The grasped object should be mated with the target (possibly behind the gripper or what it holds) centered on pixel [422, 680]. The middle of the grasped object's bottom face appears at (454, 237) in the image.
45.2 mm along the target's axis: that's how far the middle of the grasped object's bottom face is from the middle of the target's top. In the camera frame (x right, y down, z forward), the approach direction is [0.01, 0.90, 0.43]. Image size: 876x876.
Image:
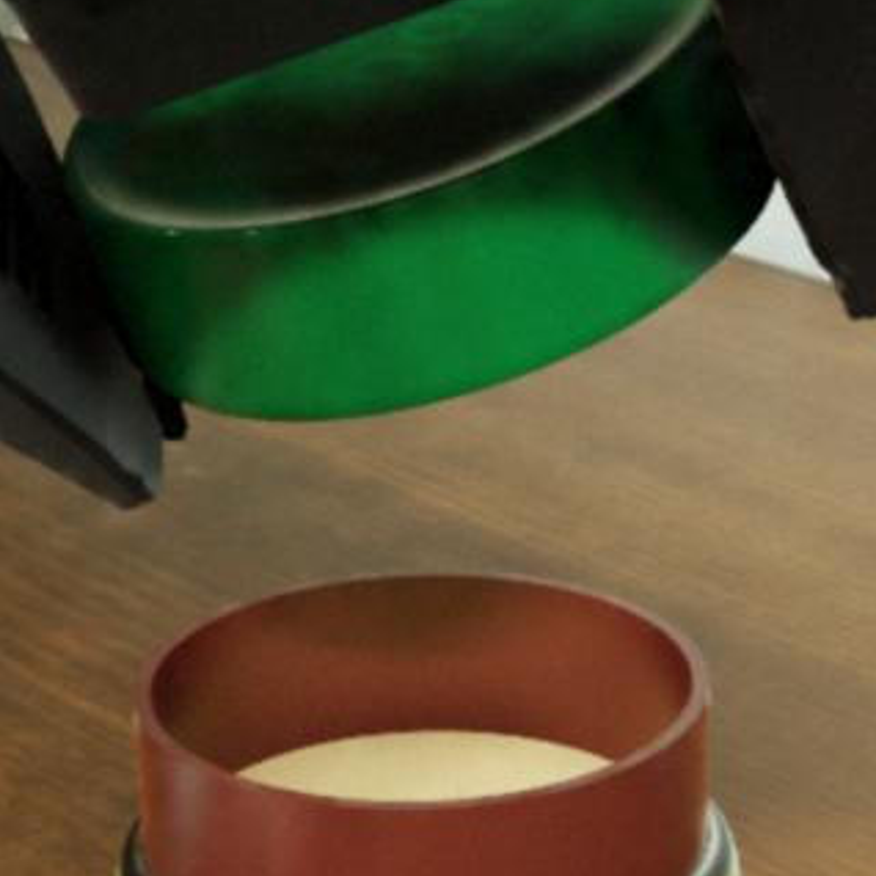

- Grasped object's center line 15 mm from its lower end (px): (407, 101)
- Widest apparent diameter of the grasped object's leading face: 675 px
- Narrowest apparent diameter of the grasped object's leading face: 285 px
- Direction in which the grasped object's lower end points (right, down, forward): [0.28, 0.79, 0.55]
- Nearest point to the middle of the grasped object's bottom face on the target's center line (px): (409, 255)
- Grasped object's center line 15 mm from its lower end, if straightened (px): (451, 87)
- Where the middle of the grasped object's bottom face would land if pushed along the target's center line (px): (464, 657)
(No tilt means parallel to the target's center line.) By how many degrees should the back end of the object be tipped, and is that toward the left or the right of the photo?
16°, toward the right.
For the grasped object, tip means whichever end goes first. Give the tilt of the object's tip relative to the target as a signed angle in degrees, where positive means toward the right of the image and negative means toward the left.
+16°
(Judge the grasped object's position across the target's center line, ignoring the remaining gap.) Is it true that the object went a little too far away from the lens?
Yes
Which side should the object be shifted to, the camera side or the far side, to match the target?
The camera side, 5.5 mm.
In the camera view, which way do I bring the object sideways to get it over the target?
To the left
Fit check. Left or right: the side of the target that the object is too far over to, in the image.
Right
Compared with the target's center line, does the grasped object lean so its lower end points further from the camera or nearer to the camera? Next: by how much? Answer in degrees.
8° further
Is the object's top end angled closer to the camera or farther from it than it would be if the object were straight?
It's angled closer to the camera.
